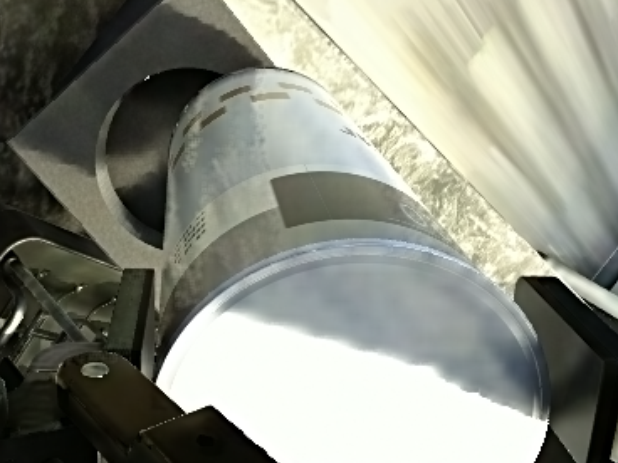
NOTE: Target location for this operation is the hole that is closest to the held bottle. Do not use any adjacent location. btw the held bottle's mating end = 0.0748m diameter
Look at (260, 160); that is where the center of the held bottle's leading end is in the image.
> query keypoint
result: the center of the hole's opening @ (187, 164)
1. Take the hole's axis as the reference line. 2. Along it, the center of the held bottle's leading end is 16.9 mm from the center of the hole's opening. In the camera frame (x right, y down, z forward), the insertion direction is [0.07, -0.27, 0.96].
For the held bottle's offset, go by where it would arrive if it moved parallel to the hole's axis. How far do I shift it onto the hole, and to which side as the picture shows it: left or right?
30.3 mm to the left

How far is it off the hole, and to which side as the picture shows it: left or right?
30.3 mm to the right

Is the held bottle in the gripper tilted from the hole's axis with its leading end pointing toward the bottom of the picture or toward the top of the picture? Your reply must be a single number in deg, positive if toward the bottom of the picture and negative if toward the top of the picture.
-8

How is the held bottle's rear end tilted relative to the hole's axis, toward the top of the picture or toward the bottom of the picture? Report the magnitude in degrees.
Down, 8°

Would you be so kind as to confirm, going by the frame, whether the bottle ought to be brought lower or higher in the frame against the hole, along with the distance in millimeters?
Lower, 4.2 mm

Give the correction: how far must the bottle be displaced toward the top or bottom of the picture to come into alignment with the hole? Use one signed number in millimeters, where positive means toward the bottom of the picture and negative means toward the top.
+4.2 mm

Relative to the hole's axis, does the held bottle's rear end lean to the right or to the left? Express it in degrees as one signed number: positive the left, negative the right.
-3

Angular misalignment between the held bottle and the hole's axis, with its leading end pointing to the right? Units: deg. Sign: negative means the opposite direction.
-3
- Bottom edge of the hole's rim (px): (187, 254)
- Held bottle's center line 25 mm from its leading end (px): (266, 179)
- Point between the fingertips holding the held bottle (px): (324, 300)
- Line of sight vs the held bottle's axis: 17°
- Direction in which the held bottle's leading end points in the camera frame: [0.01, -0.41, 0.91]
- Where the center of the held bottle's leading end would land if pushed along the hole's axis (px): (258, 155)
